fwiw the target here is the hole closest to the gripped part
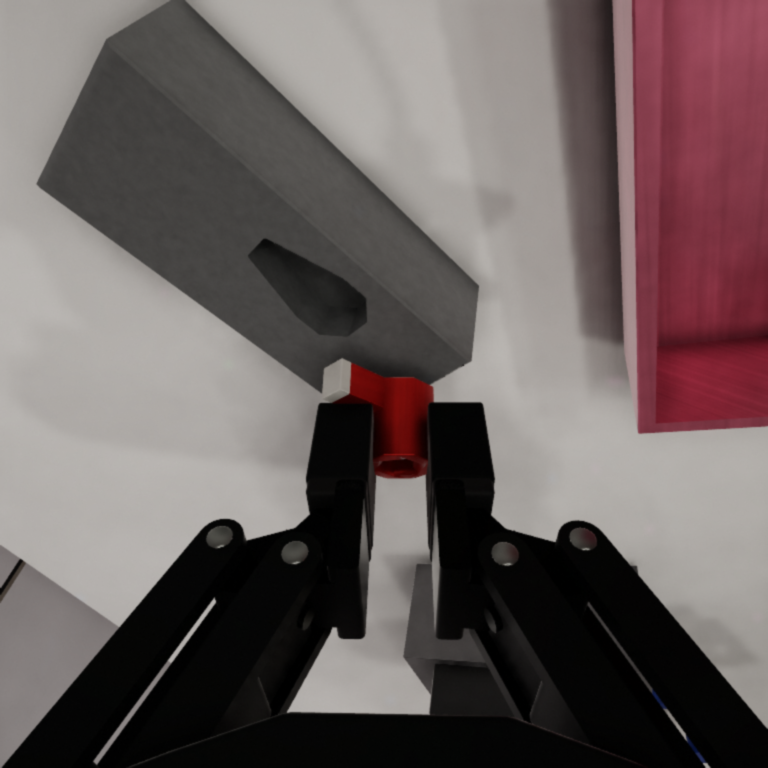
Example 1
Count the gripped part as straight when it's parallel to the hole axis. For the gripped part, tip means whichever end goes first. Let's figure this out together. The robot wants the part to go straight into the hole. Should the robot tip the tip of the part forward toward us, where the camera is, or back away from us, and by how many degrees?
Back away from us, 13 degrees.
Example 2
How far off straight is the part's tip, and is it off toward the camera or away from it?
13°, toward the camera
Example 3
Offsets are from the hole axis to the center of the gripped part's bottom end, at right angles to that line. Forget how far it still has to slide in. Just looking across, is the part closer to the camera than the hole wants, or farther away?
farther away
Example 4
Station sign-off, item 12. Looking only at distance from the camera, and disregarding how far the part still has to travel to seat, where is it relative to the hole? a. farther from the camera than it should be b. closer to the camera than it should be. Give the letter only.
a
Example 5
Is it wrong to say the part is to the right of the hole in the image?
No
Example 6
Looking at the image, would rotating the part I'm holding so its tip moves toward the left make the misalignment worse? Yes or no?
Yes
